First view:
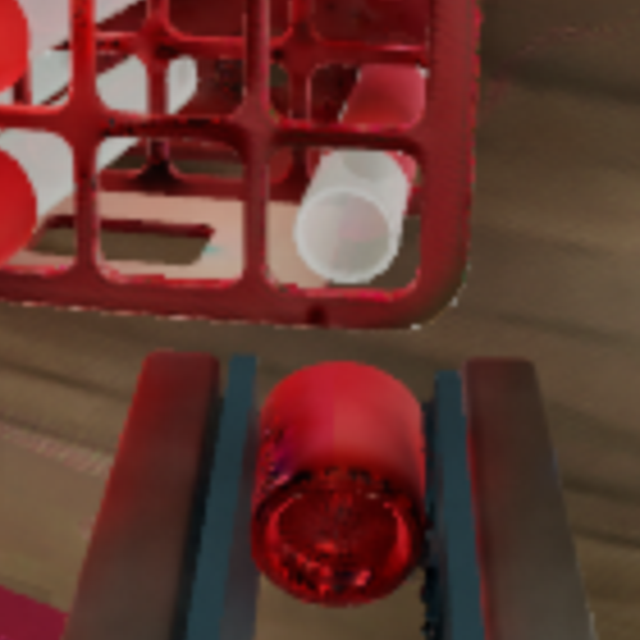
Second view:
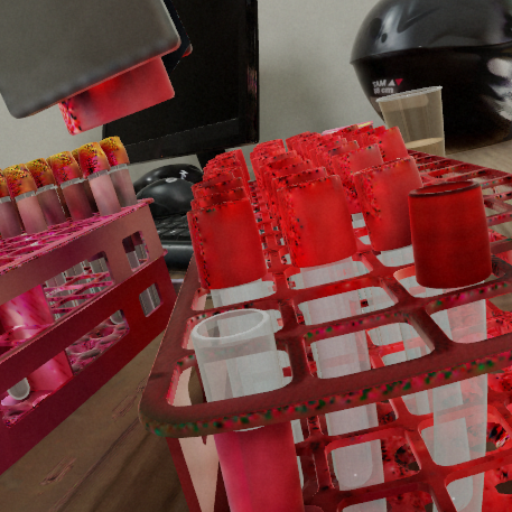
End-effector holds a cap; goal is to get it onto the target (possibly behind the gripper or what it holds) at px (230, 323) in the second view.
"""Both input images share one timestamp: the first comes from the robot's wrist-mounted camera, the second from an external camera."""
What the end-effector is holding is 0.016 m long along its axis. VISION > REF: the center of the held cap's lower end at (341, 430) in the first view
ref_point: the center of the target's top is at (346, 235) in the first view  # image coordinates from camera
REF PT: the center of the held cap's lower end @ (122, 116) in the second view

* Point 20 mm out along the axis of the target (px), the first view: (323, 309)
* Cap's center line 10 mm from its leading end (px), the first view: (338, 497)
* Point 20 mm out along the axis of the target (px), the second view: (196, 182)
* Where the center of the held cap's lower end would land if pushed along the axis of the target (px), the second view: (180, 340)
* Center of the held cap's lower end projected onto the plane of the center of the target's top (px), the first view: (372, 295)

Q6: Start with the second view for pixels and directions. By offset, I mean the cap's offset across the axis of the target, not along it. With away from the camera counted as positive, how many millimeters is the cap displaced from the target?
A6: -2 mm

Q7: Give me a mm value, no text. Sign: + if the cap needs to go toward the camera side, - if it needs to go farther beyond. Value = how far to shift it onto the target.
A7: -2

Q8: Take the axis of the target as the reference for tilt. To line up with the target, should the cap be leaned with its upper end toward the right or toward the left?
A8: Its upper end should be leaned toward the right.

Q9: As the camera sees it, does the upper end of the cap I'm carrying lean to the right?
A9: No

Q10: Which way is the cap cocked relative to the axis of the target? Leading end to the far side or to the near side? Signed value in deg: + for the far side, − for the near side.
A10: 4

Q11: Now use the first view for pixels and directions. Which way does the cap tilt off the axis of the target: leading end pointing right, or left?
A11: Left

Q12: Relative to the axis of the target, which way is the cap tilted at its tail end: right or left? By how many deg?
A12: 6 degrees right
